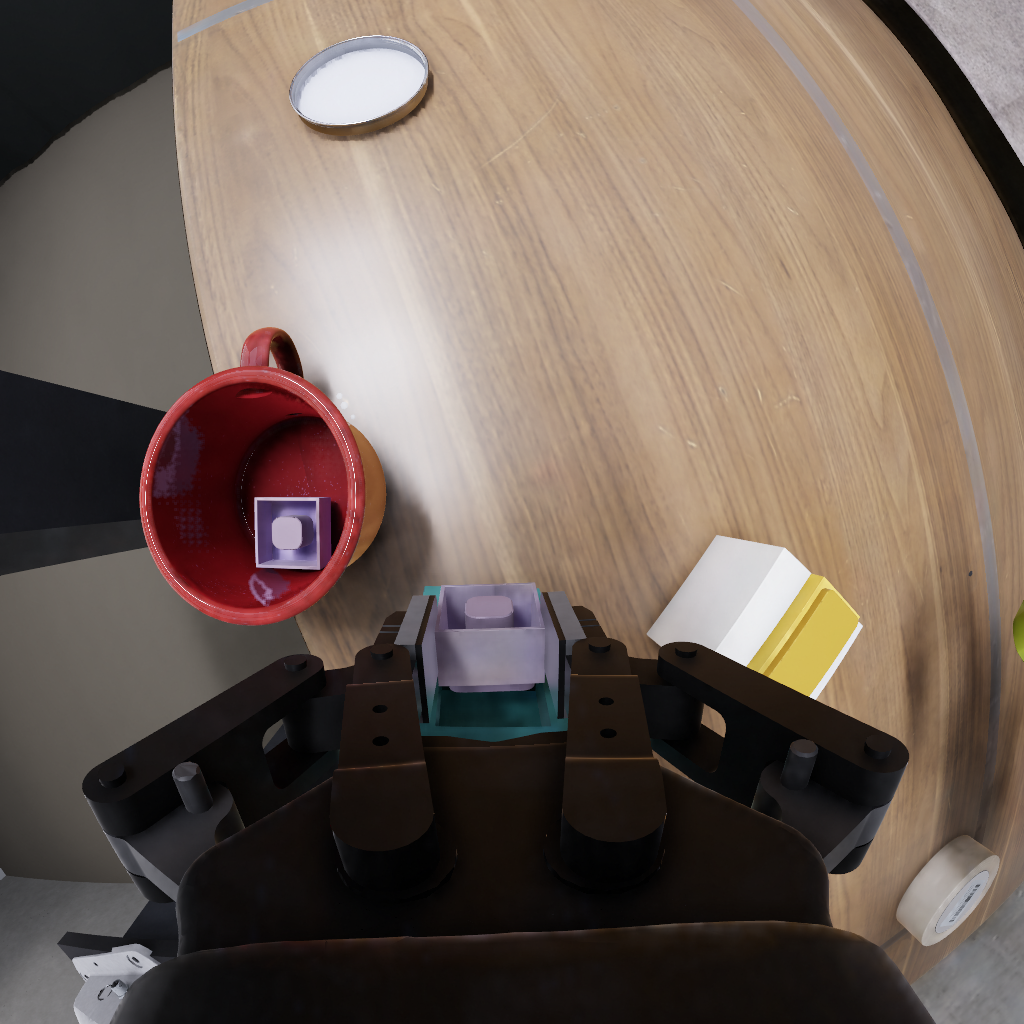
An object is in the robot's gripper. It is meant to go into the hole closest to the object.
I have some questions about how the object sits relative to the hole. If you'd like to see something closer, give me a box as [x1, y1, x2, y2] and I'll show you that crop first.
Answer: [420, 560, 620, 760]
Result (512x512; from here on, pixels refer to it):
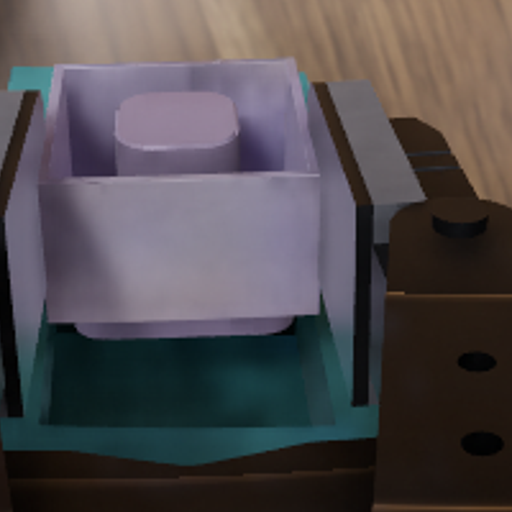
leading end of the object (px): [182, 278]
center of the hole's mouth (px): [183, 336]
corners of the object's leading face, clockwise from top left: [84, 226], [277, 220], [295, 334], [73, 341]
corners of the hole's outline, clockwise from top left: [53, 255], [303, 258], [336, 425], [39, 425]
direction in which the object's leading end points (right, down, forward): [0.01, 0.96, 0.29]
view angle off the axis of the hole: 51°
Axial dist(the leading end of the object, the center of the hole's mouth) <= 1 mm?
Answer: no
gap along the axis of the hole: 8 mm
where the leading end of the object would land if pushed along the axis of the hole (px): [180, 323]
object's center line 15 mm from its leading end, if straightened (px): [186, 181]
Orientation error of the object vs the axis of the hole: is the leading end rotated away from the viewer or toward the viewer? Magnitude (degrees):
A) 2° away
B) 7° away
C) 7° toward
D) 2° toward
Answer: D
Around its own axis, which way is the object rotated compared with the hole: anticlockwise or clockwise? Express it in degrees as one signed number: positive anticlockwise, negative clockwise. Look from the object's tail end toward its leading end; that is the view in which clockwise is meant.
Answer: -1
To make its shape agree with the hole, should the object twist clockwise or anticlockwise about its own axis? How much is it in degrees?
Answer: 1° anticlockwise
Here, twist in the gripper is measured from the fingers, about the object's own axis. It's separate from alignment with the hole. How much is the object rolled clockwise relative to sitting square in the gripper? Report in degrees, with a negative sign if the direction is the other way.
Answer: 0
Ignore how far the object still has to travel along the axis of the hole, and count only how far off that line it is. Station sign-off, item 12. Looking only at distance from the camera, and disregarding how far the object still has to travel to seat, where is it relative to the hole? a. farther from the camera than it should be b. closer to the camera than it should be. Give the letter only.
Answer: a
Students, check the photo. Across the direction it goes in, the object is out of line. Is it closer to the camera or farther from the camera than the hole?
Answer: Farther
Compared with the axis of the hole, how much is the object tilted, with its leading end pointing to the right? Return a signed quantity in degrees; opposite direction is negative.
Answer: 4
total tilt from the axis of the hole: 4°
